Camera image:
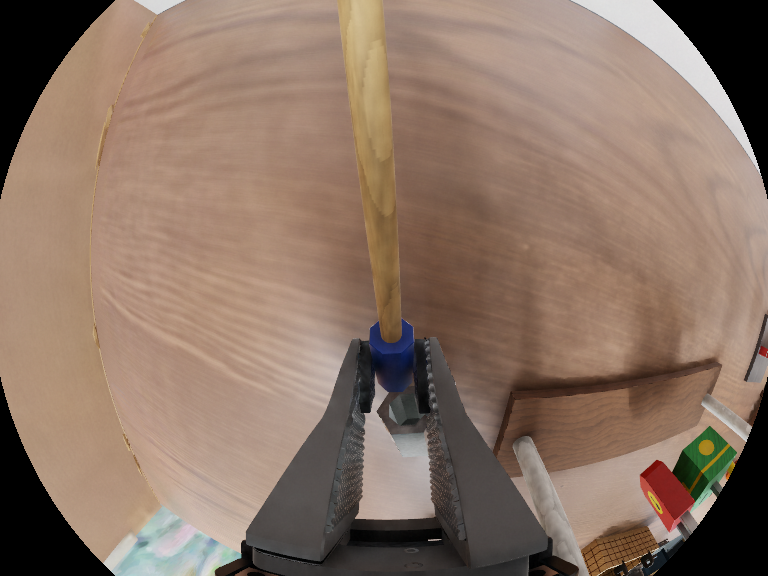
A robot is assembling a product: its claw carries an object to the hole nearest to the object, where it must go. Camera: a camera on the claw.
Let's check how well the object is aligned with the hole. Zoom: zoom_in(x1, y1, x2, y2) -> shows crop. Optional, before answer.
zoom_in(310, 250, 500, 440)
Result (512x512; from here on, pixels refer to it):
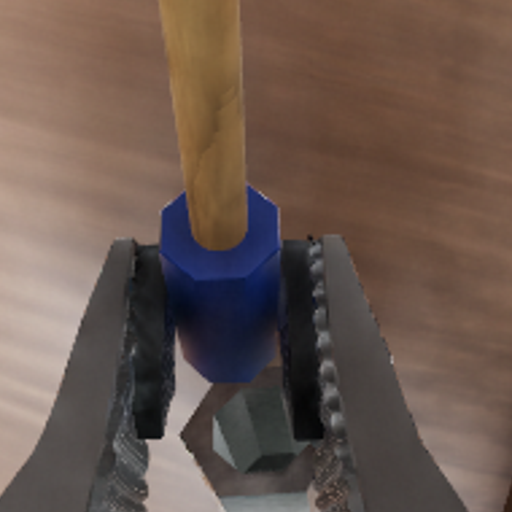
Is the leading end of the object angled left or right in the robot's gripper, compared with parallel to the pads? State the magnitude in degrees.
right, 1.2 degrees
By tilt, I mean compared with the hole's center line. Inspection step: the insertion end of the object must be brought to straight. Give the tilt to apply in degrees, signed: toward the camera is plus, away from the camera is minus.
8.7°
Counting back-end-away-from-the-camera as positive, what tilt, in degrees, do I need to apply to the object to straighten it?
8.7 degrees
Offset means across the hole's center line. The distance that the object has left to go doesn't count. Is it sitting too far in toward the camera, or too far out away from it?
Too far out away from it
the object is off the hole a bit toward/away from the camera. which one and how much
away, 10.7 mm
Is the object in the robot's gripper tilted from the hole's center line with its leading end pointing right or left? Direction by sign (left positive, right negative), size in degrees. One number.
4.7
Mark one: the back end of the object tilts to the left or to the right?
right
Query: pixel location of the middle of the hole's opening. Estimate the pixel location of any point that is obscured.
(261, 428)
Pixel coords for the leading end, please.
(229, 342)
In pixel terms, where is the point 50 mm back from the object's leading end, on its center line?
(213, 157)
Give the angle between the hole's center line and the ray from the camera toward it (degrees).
24.7 degrees
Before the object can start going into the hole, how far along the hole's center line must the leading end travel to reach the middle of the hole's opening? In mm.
13.5 mm
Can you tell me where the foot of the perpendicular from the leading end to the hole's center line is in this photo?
(251, 395)
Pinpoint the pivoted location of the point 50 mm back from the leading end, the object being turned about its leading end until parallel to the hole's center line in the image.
(163, 119)
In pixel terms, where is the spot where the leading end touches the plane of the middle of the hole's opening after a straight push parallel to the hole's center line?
(240, 379)
